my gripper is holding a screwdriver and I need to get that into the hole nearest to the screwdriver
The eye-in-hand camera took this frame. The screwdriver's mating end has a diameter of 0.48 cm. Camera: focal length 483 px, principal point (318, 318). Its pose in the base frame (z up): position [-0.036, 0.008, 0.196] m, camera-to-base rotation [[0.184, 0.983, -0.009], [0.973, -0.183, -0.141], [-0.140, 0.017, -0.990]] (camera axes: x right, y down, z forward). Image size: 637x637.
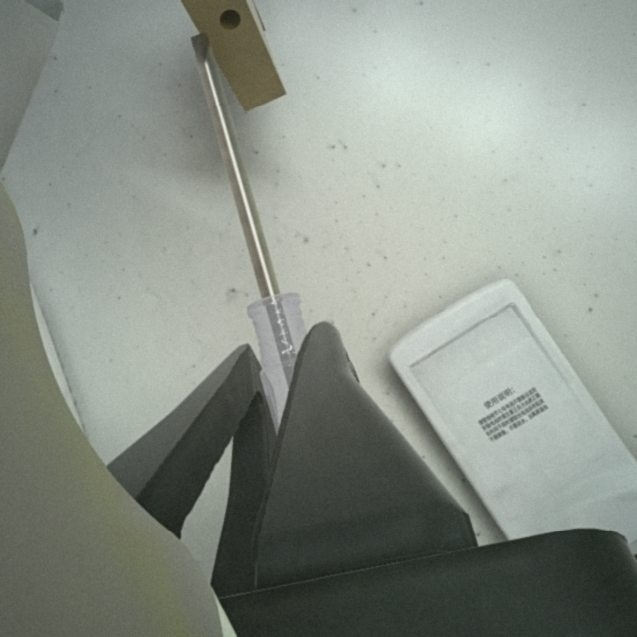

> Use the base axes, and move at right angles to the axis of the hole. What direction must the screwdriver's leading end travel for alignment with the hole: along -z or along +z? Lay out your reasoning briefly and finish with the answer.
Move right ≈ 9.1 mm, along [-0.12, 0.98, -0.16]
Move to the far side ≈ 3.2 mm, along [0.33, -0.11, -0.94]
z: 9.1 × -0.16 + 3.2 × -0.94 = -4.5 mm
Answer: -z

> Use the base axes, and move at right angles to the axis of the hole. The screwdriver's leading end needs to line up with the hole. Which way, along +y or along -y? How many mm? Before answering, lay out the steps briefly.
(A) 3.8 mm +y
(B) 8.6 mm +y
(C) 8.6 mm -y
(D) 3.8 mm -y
Move right ≈ 9.1 mm, along [-0.12, 0.98, -0.16]
Move to the far side ≈ 3.2 mm, along [0.33, -0.11, -0.94]
y: 9.1 × 0.98 + 3.2 × -0.11 = 8.6 mm
Answer: B

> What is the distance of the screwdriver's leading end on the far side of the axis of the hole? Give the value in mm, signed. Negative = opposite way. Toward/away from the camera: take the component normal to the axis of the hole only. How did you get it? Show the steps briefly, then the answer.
Leading end at (198, 34), hole at (230, 19)
Gap along the axis ≈ 6.1 mm
Pushed straight in, it lands at (193, 18)
Its miss has a component of 11.6 px to the near side
Scale that way ≈ 3.62 px/mm
Offset = 11.6 / 3.62 = 3.2 mm
Answer: -3.2

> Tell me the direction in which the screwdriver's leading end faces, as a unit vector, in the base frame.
[-0.99, -0.10, -0.06]

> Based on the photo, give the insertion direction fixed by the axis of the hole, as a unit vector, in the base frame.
[-0.94, -0.17, -0.31]

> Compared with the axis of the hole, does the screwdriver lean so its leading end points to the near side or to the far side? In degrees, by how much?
Near side, 15 deg

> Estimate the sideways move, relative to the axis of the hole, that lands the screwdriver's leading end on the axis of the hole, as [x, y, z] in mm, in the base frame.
[-0.1, 8.5, -4.4]
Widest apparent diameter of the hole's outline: 21 px
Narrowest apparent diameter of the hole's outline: 20 px
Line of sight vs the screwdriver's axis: 53 deg
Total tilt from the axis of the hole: 15 deg
